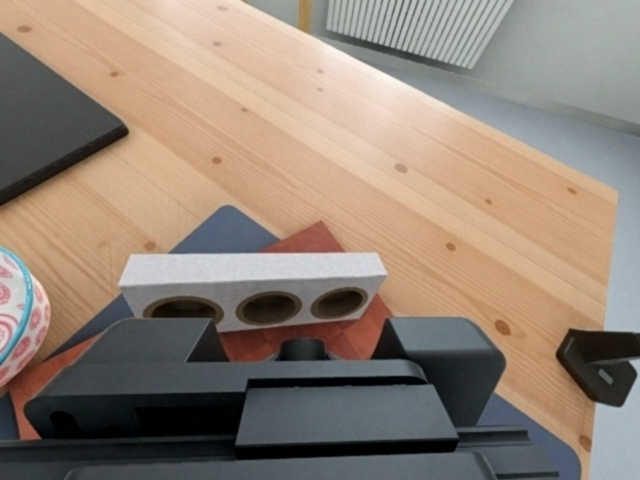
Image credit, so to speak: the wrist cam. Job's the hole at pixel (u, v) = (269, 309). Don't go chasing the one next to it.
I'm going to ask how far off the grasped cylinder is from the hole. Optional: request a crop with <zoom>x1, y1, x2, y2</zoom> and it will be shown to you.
<zoom>210, 240, 370, 400</zoom>
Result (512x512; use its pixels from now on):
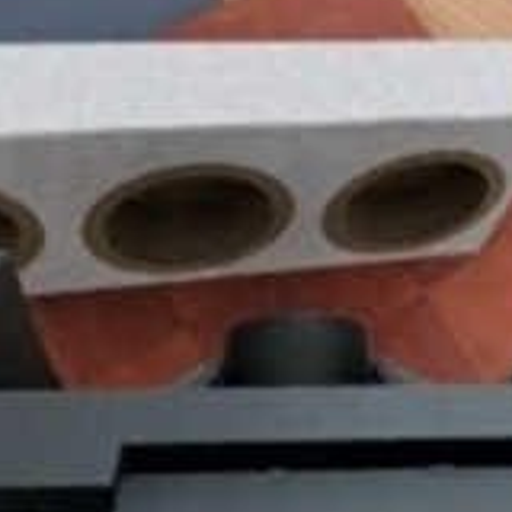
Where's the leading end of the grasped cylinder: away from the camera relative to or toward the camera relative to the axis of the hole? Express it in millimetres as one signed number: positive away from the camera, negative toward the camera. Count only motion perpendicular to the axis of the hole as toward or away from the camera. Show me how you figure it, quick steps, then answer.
Leading end at (298, 335), hole at (191, 223)
Gap along the axis ≈ 23.2 mm
Pushed straight in, it lands at (280, 229)
Its miss has a component of 21.0 px away from the camera
Scale that way ≈ 2.39 px/mm
Offset = 21.0 / 2.39 = 8.8 mm
Answer: 8.8
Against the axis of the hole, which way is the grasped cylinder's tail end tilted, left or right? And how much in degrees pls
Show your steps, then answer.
Leading end at (298, 335)
10 mm back along its center line: (297, 390)
If it were straight, that would be at (307, 387)
The difference has a component of 9.5 px left
At about 5.36 px/mm, that's 9.5 / 5.36 = 1.8 mm
Its tail end leans asin(1.8 / 10) = 10° that way, so its leading end points right
Answer: Left, 10 deg
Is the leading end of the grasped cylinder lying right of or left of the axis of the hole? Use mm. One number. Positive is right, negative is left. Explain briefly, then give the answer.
Leading end at (298, 335), hole at (191, 223)
Gap along the axis ≈ 23.2 mm
Pushed straight in, it lands at (280, 229)
Its miss has a component of 87.9 px right
Scale that way ≈ 4.83 px/mm
Offset = 87.9 / 4.83 = 18.2 mm
Answer: 18.2
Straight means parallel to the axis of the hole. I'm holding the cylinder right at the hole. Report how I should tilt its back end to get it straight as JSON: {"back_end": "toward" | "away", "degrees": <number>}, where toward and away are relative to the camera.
{"back_end": "toward", "degrees": 6}
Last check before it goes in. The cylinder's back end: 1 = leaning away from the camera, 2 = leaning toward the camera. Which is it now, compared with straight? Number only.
1
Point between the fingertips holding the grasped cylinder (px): (292, 377)
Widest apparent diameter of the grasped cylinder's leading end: 147 px
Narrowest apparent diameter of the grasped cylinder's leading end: 43 px
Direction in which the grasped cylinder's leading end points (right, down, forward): [-0.03, -0.78, 0.63]
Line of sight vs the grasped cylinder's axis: 74 deg
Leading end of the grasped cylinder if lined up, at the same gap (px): (200, 335)
